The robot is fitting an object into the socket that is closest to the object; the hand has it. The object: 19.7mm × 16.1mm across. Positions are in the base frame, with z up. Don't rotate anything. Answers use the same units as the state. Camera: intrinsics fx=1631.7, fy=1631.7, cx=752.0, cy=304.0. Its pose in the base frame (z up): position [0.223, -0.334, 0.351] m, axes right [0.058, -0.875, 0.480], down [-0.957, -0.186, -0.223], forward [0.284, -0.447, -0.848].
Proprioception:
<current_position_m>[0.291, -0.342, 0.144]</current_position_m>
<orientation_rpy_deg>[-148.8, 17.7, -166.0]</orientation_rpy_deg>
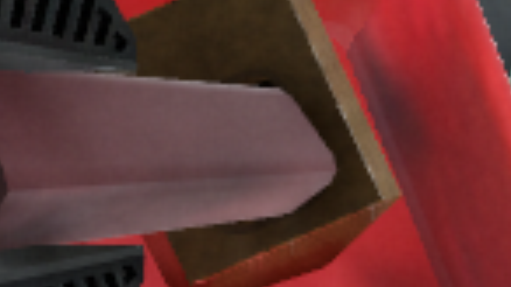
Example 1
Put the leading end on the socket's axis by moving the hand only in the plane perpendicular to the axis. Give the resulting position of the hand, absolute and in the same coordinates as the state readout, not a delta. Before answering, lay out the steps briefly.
Now at [0.291, -0.342, 0.144]
Move by [0.000, 0.005, -0.003]
x: 0.291 + 0.000 = 0.291
y: -0.342 + 0.005 = -0.337
z: 0.144 - 0.003 = 0.141
Final answer: [0.291, -0.337, 0.141]
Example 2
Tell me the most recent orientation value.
[-148.8, 17.7, -166.0]
